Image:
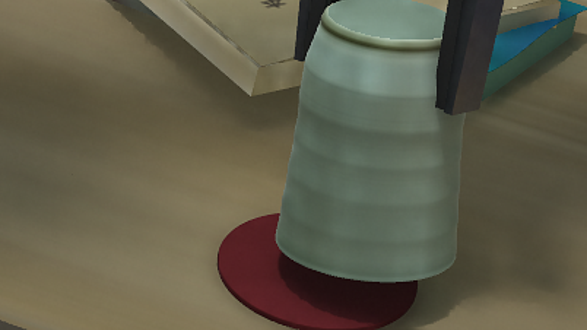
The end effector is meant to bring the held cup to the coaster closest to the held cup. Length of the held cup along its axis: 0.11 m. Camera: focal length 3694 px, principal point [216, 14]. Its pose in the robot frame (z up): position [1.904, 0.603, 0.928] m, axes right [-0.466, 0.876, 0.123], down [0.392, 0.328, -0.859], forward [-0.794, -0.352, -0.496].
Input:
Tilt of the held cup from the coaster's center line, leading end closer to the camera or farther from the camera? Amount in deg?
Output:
11 deg closer
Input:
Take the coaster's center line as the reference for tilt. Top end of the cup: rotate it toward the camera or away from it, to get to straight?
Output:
Toward
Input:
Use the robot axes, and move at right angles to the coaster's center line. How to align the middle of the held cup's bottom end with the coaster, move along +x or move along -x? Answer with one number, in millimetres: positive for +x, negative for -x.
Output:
8.6
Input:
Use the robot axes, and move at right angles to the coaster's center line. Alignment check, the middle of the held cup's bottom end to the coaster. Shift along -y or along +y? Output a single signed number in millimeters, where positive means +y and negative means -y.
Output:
-17.8
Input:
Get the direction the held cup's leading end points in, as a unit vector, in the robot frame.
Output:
[0.16, 0.10, -0.98]
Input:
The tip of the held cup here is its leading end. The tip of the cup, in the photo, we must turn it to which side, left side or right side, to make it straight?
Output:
left
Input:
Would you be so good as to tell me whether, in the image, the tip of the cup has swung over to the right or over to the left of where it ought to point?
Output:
It has swung 2° over to the right.
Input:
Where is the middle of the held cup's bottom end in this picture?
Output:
[365, 248]
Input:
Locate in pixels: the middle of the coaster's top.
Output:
[317, 268]
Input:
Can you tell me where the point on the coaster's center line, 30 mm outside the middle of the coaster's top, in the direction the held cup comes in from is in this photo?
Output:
[326, 213]
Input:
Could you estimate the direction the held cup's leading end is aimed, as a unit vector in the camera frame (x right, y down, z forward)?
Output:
[-0.11, 0.94, 0.32]
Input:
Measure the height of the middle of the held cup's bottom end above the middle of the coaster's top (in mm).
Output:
14.2
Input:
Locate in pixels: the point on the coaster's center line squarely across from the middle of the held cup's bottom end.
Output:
[322, 242]
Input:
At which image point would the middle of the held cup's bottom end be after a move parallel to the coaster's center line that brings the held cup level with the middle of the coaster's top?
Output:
[361, 274]
